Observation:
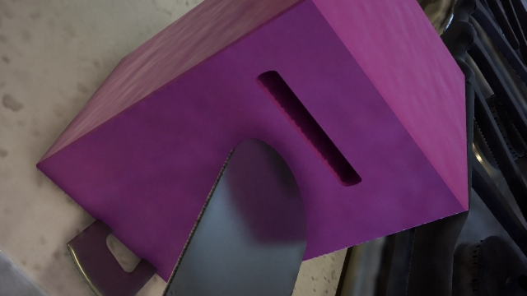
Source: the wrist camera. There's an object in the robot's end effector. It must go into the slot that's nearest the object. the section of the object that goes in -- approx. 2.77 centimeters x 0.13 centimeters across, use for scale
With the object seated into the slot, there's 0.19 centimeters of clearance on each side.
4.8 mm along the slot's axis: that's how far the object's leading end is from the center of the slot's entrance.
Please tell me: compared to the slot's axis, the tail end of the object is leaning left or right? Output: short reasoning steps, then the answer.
Leading end at (285, 165)
20 mm back along its center line: (256, 240)
If it were straight, that would be at (260, 240)
The difference has a component of 4.3 px left
At about 5.75 px/mm, that's 4.3 / 5.75 = 0.7 mm
Its tail end leans asin(0.7 / 20) = 2° that way, so its leading end points right
So: Left
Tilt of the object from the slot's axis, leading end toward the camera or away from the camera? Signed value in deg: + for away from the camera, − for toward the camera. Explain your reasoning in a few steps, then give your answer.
Leading end at (285, 165)
20 mm back along its center line: (256, 240)
If it were straight, that would be at (260, 240)
The difference has a component of 1.9 px away from the camera
At about 3.65 px/mm, that's 1.9 / 3.65 = 0.5 mm
Its tail end leans asin(0.5 / 20) = 1° that way, so its leading end points toward the camera
So: -1
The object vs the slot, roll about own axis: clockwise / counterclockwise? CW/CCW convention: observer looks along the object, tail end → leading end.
Clockwise
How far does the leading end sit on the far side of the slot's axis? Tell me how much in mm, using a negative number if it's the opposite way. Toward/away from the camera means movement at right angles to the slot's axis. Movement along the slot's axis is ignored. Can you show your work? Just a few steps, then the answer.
Leading end at (285, 165), slot at (310, 132)
Gap along the axis ≈ 4.8 mm
Pushed straight in, it lands at (290, 149)
Its miss has a component of 22.7 px away from the camera
Scale that way ≈ 3.76 px/mm
Offset = 22.7 / 3.76 = 6.0 mm
So: 6.0
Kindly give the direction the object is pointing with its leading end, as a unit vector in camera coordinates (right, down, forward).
[0.28, -0.64, 0.72]
